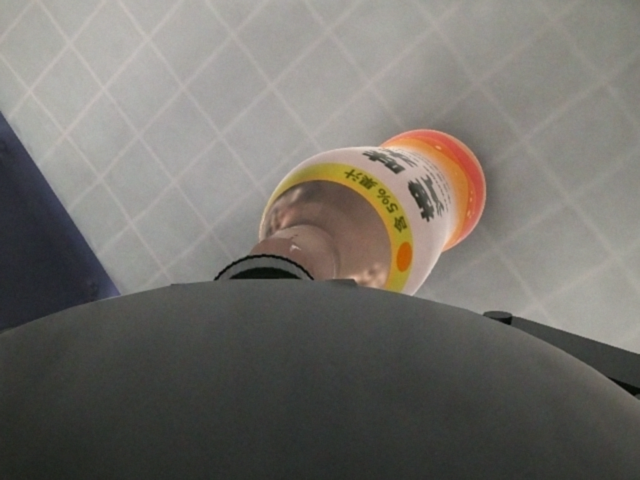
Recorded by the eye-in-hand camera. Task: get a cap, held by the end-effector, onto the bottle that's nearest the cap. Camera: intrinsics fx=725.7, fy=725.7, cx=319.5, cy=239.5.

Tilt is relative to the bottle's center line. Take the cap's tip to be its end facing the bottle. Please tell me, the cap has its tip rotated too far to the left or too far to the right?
Too far to the left.
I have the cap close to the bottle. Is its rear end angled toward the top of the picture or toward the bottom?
Top
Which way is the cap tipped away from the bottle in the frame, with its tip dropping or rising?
dropping
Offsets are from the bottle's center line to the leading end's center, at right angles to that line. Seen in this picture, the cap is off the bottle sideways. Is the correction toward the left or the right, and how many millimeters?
Toward the left, 15.3 mm
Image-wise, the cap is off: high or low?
High
